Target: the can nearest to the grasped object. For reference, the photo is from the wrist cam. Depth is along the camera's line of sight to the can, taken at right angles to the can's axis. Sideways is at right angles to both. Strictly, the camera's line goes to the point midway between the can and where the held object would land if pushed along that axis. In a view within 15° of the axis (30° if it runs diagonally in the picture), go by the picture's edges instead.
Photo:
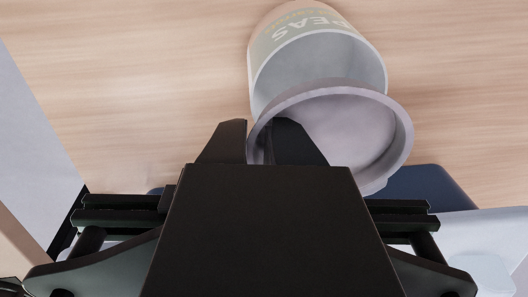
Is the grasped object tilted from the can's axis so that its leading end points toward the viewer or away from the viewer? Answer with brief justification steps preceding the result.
If it were straight, the grasped object would be seen about 38° from end-on
It's seen about 46° from end-on
Its back end leans 46 - 38 = 8° away from the viewer, so its leading end points toward the viewer
Answer: Toward

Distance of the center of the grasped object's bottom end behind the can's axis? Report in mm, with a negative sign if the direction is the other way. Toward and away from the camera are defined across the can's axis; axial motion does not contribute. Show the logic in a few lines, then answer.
Leading end at [323, 136], can at [318, 99]
Gap along the axis ≈ 17.7 mm
Pushed straight in, it lands at [315, 114]
Its miss has a component of 12.3 px away from the viewer
Scale that way ≈ 1.82 px/mm
Offset = 12.3 / 1.82 = 6.8 mm
Answer: 6.8

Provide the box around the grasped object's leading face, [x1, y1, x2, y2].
[254, 76, 396, 178]

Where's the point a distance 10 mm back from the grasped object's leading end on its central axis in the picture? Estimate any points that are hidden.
[327, 153]

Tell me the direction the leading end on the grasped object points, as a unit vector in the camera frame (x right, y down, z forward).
[-0.01, -0.73, 0.68]

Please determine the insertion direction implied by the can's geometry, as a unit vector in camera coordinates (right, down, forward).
[-0.07, -0.60, 0.80]

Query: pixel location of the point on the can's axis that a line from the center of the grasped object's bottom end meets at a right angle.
[328, 120]
